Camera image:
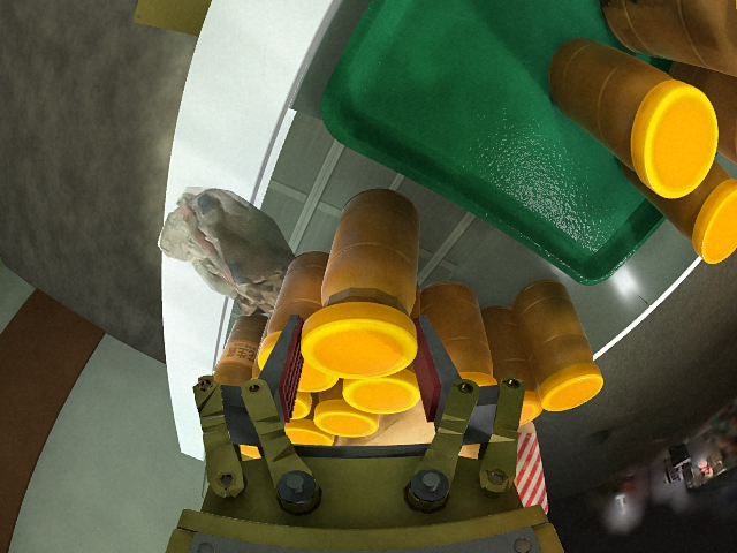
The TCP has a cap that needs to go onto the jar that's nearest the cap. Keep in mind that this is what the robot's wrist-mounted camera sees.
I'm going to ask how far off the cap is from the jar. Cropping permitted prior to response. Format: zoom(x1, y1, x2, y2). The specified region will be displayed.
zoom(260, 230, 450, 420)
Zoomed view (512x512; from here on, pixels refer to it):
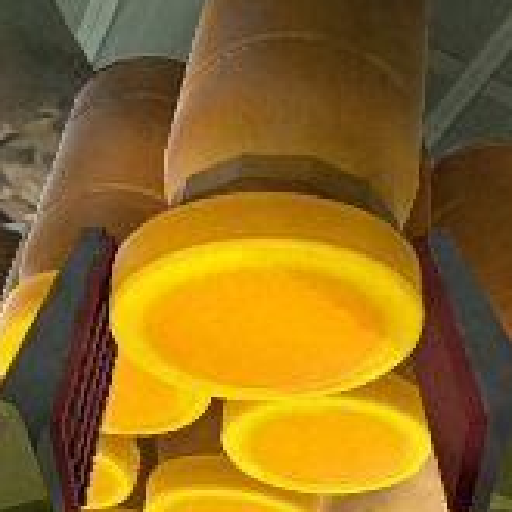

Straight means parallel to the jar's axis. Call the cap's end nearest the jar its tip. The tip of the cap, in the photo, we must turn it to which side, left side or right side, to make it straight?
right

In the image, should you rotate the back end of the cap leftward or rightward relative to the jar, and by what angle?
Leftward, 5°

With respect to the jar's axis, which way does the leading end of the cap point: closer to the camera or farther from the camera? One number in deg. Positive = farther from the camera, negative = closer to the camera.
-6

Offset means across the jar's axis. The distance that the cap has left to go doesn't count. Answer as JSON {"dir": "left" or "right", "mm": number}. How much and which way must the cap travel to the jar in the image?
{"dir": "right", "mm": 1.9}

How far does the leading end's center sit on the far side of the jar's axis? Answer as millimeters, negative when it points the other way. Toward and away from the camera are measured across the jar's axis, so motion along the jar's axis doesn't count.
-11.3

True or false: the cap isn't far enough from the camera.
True
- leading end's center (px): [266, 288]
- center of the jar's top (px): [278, 264]
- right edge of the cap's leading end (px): [417, 291]
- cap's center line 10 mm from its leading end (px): [266, 333]
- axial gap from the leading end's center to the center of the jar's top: 15.9 mm
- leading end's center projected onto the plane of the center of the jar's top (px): [272, 228]
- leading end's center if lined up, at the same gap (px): [272, 324]
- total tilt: 8°
